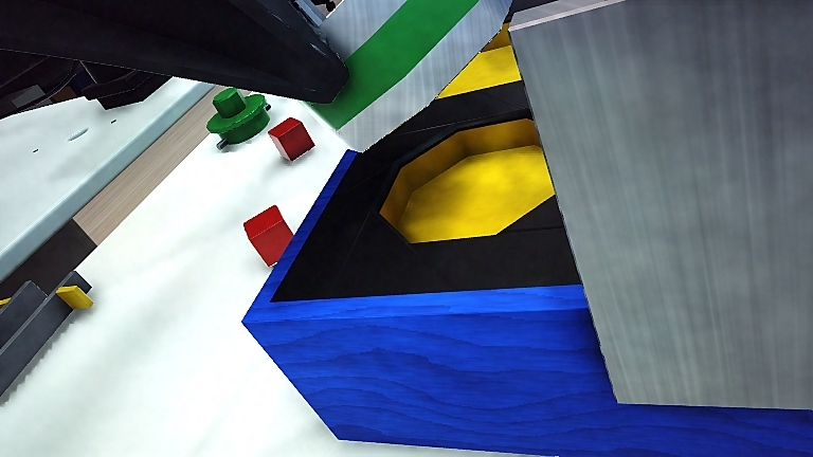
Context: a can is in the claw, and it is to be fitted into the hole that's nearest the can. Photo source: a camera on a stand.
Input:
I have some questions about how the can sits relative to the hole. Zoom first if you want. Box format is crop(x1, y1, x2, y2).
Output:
crop(260, 0, 660, 400)
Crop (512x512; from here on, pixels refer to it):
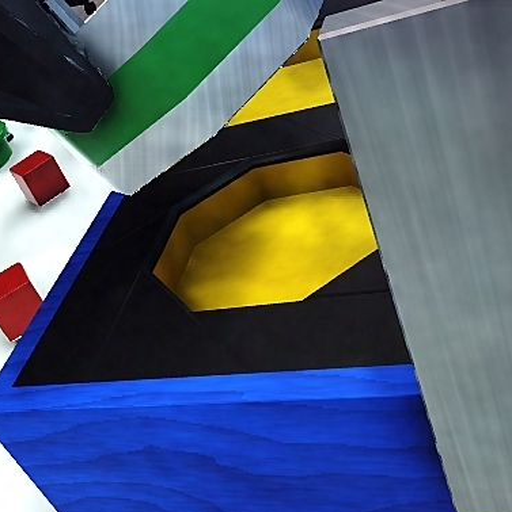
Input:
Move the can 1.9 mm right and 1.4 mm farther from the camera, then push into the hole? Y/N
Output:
No. Tilt the can's upper end 19 degrees right and 11 degrees closer to the camera, pivoting on its bottom. Then make that move, and push it straight in.
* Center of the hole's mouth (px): [271, 216]
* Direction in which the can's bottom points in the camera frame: [0.67, 0.66, 0.33]
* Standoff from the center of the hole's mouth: 24.8 mm
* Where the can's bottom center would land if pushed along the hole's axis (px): [262, 224]
